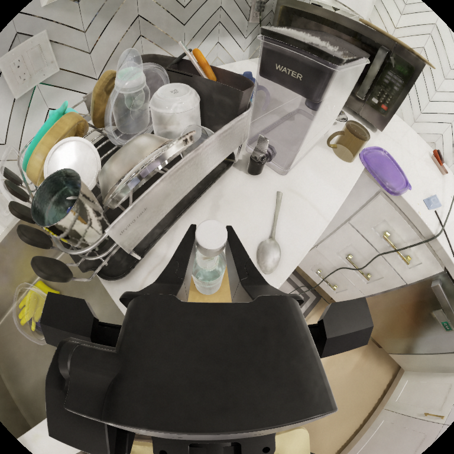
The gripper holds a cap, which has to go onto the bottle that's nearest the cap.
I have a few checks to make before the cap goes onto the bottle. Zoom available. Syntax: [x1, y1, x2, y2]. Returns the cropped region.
[160, 200, 260, 300]
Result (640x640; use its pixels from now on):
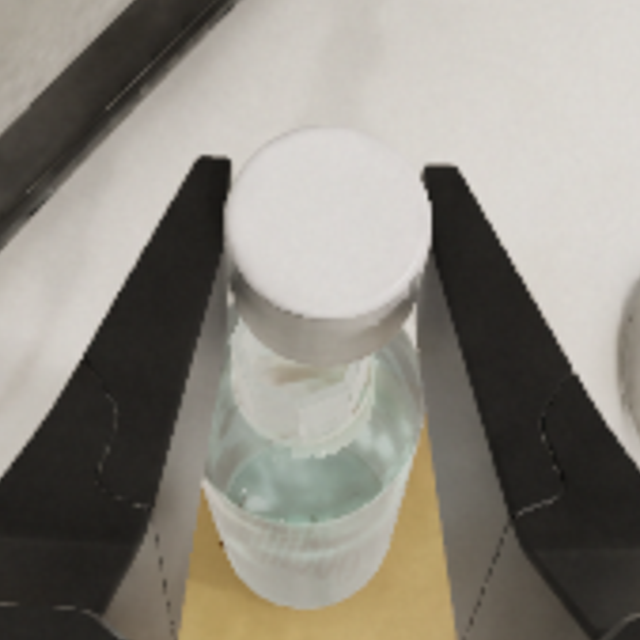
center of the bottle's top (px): (300,341)
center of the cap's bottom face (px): (324,275)
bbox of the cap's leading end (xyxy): [230, 187, 418, 367]
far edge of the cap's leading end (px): (324,187)
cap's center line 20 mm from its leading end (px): (328,220)
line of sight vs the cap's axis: 17 degrees
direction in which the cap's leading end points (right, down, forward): [-0.09, 0.37, 0.92]
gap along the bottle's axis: 1.04 cm
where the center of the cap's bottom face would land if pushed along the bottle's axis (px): (323,304)
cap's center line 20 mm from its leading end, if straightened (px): (326,209)
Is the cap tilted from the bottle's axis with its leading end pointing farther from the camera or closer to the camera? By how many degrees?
farther, 4 degrees
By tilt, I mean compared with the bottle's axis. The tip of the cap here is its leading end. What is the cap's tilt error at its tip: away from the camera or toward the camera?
The tip is off by 4° away from the camera.
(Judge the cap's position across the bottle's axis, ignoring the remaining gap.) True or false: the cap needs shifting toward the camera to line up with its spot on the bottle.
True
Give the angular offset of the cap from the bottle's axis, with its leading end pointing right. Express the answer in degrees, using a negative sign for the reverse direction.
-1
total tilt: 4 degrees
